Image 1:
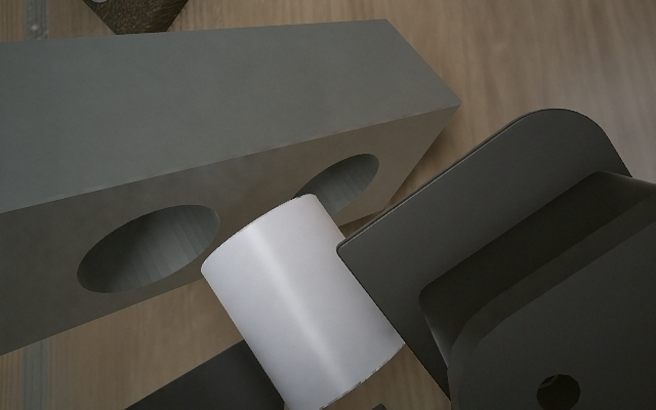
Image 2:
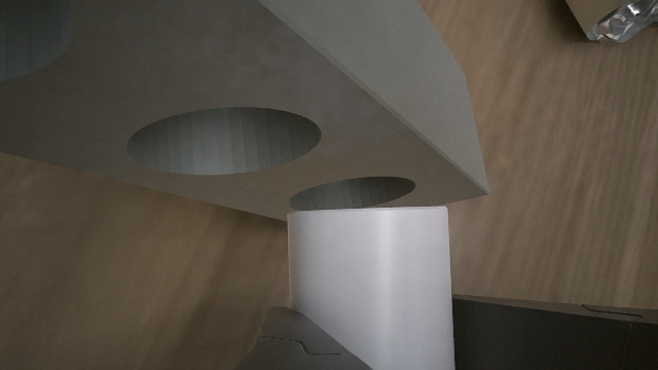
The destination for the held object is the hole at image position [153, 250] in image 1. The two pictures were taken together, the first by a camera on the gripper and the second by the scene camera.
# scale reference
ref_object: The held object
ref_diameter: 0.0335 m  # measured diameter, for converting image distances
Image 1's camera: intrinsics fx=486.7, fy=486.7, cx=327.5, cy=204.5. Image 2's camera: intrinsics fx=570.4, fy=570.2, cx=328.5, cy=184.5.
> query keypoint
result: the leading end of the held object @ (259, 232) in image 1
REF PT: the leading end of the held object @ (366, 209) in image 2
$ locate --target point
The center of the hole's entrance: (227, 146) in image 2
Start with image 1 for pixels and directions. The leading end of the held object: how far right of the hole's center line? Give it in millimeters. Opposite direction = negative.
25.4

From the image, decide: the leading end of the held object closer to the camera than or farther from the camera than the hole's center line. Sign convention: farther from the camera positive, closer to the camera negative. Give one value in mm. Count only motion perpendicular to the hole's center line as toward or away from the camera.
-12.0

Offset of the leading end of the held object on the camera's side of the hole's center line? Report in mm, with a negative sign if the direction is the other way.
12.0

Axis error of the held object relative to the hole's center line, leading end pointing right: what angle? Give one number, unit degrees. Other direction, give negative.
-4

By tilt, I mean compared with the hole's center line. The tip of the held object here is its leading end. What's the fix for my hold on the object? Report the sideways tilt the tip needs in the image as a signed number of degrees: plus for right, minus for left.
4°

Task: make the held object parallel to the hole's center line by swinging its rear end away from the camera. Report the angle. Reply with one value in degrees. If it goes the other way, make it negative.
-13

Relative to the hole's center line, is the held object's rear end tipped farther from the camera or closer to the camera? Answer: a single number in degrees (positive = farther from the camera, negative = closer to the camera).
13
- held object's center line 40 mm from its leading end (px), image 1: (351, 369)
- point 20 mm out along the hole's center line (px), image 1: (185, 313)
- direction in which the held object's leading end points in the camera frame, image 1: [-0.57, -0.81, 0.14]
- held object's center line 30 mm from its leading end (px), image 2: (372, 352)
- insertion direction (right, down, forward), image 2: [-0.13, -0.96, 0.26]
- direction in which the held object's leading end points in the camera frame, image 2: [-0.03, -1.00, 0.05]
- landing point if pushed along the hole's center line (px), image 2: (356, 142)
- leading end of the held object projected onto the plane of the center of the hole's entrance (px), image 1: (231, 186)

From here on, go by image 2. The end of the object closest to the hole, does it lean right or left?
It leans right.

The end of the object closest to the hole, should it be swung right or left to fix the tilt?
It should be swung left.

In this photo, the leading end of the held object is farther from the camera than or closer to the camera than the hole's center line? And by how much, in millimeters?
farther, 7.0 mm

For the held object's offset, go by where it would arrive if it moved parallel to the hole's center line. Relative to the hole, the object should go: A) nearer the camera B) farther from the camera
A
